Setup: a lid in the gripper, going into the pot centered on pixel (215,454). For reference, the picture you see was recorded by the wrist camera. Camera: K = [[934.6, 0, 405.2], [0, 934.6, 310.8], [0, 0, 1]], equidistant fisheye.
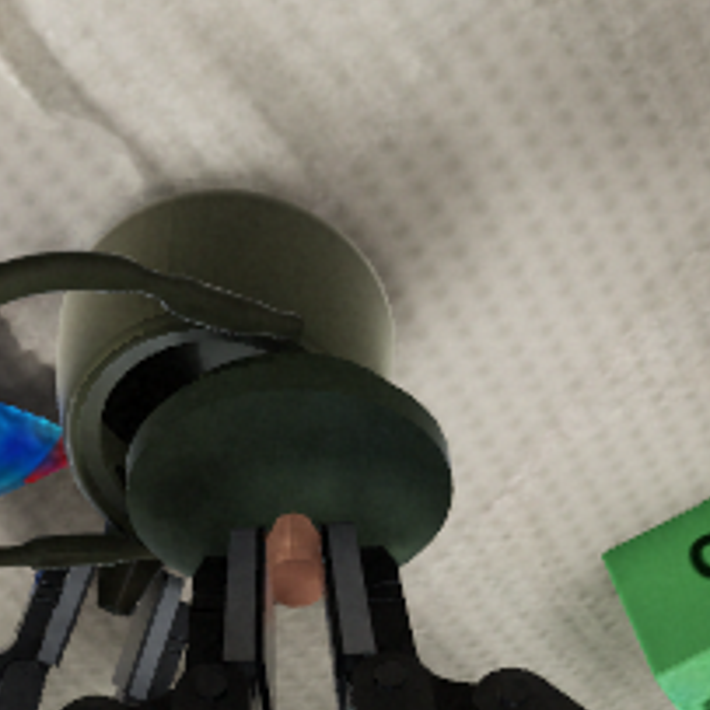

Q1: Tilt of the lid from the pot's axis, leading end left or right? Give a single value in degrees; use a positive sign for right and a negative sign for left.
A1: -2
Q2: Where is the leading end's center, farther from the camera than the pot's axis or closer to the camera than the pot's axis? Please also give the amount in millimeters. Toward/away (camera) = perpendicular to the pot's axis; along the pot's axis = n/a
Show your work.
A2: Leading end at (287, 452), pot at (215, 454)
Gap along the axis ≈ 27.4 mm
Pushed straight in, it lands at (286, 385)
Its miss has a component of 72.5 px closer to the camera
Scale that way ≈ 3.51 px/mm
Offset = 72.5 / 3.51 = 20.7 mm
Final answer: 20.7 mm closer
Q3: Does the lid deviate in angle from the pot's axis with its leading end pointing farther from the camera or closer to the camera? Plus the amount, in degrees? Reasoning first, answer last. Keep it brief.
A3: Leading end at (287, 452)
30 mm back along its center line: (293, 569)
If it were straight, that would be at (290, 545)
The difference has a component of 26.8 px farther from the camera
At about 4.03 px/mm, that's 26.8 / 4.03 = 6.7 mm
Its back end leans asin(6.7 / 30) = 13° that way, so its leading end points closer to the camera
Final answer: 13° closer
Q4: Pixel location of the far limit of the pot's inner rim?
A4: (214, 560)
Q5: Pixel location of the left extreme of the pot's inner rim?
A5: (76, 446)
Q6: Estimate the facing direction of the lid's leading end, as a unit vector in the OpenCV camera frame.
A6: [-0.12, -0.63, 0.77]
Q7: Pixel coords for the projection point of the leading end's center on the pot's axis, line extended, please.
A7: (209, 525)
